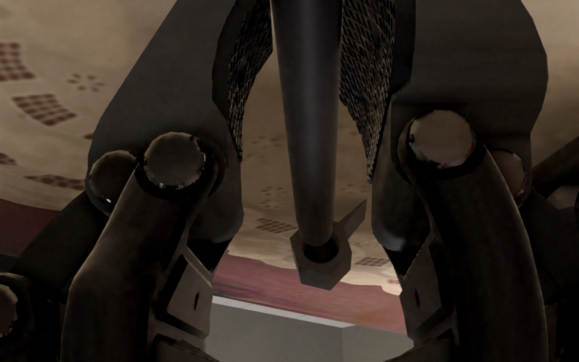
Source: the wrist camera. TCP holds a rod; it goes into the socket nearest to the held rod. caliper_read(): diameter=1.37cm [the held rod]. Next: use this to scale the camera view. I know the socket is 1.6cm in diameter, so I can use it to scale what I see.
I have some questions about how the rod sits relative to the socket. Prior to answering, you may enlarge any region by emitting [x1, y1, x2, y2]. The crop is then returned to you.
[280, 160, 430, 310]
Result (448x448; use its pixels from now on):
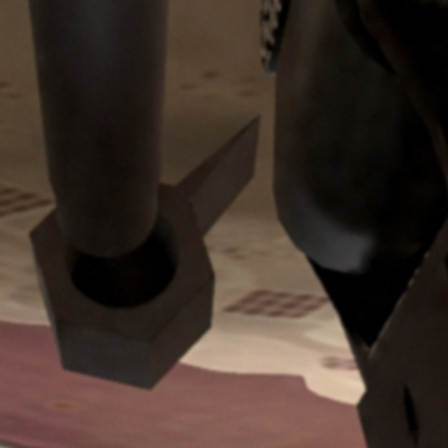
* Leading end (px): (106, 210)
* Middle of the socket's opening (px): (121, 252)
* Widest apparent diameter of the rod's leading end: 100 px
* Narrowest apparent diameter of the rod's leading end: 95 px
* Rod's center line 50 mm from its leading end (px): (100, 62)
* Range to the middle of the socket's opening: 29.0 cm
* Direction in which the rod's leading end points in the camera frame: [0.05, 0.38, 0.92]
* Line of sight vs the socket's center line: 18°
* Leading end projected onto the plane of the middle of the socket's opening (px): (111, 270)
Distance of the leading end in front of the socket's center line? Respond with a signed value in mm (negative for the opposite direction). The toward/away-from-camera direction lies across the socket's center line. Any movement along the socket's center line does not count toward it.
2.5
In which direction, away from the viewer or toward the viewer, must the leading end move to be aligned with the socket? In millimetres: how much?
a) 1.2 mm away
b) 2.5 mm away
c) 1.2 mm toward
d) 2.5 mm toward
b
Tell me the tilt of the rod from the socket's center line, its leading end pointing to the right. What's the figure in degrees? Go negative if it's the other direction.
-1
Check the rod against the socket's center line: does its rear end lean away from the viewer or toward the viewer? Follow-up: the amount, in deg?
Toward, 1°
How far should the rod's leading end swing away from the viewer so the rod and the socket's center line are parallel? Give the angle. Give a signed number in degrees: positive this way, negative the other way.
-1
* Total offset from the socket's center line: 3.0 mm
